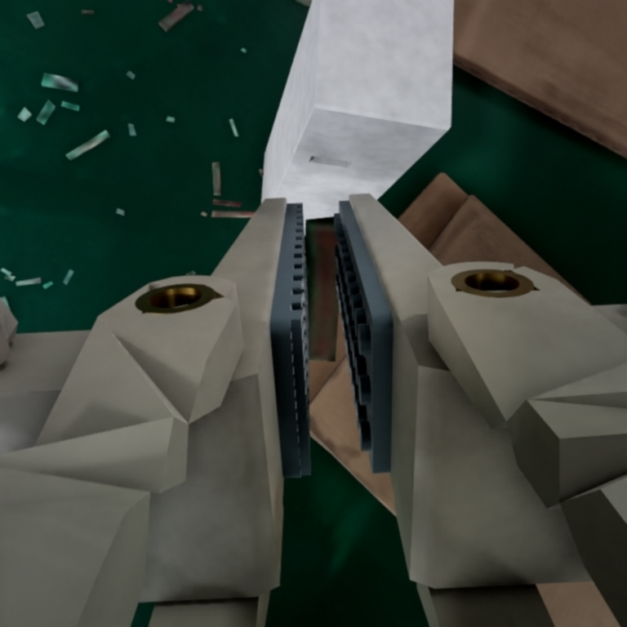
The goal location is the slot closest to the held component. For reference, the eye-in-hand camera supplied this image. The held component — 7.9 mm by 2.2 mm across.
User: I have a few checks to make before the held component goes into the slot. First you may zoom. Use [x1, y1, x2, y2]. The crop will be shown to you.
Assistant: [120, 90, 420, 390]
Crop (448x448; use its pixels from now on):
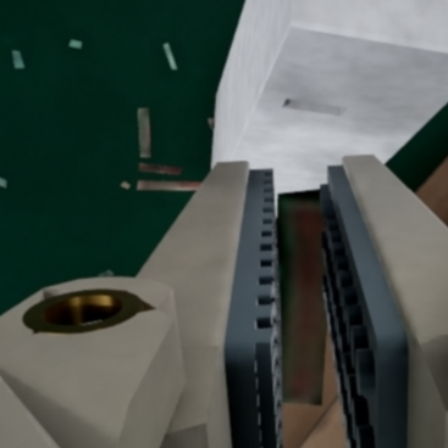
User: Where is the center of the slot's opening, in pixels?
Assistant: (314, 107)
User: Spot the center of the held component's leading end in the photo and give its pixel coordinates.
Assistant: (306, 186)
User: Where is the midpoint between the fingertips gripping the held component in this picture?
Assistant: (299, 242)
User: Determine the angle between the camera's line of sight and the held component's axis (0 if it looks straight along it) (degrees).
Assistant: 77 deg
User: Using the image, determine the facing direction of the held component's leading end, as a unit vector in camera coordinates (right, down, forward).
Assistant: [0.05, -1.00, 0.03]
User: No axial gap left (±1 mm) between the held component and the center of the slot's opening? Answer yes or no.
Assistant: No
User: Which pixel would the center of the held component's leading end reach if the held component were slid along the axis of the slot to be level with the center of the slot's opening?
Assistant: (311, 107)
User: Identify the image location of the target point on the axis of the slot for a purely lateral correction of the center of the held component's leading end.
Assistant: (310, 187)
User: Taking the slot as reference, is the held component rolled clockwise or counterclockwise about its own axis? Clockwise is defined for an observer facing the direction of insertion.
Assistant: Counterclockwise
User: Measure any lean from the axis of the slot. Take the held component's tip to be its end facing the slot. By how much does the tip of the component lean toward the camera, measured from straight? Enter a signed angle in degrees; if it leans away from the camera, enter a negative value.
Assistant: 6°
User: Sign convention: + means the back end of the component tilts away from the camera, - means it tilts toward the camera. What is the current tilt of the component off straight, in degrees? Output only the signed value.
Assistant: +6
